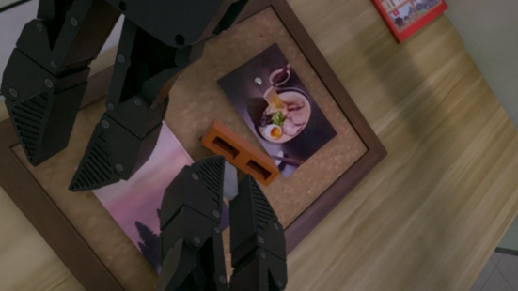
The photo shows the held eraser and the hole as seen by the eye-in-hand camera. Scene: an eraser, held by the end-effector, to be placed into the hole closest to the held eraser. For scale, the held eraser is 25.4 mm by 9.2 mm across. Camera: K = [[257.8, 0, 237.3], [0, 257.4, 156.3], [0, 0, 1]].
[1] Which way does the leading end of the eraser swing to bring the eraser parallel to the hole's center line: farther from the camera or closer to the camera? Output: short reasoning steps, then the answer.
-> If it were straight, the eraser would be seen about 25° from end-on
It's seen about 31° from end-on
Its rear end leans 31 - 25 = 6° farther from the camera, so its leading end points closer to the camera
Answer: Farther
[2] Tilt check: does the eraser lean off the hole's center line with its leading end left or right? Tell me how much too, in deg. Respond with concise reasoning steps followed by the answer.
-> Leading end at (223, 164)
30 mm back along its center line: (223, 182)
If it were straight, that would be at (223, 179)
The difference has a component of 0.1 px right
At about 1.22 px/mm, that's 0.1 / 1.22 = 0.1 mm
Its rear end leans asin(0.1 / 30) = 0° that way
Answer: 0°
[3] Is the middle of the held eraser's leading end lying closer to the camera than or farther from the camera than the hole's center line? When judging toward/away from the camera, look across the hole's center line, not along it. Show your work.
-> Leading end at (223, 164), hole at (225, 148)
Gap along the axis ≈ 9.2 mm
Pushed straight in, it lands at (223, 160)
Its miss has a component of 11.8 px farther from the camera
Scale that way ≈ 0.97 px/mm
Offset = 11.8 / 0.97 = 12.2 mm
Answer: Farther
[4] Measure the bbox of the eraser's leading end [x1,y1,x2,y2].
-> [209, 153, 236, 174]
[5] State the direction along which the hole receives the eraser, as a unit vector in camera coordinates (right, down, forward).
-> [-0.06, -0.39, 0.92]
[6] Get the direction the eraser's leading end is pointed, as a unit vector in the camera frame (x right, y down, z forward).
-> [-0.07, -0.48, 0.87]
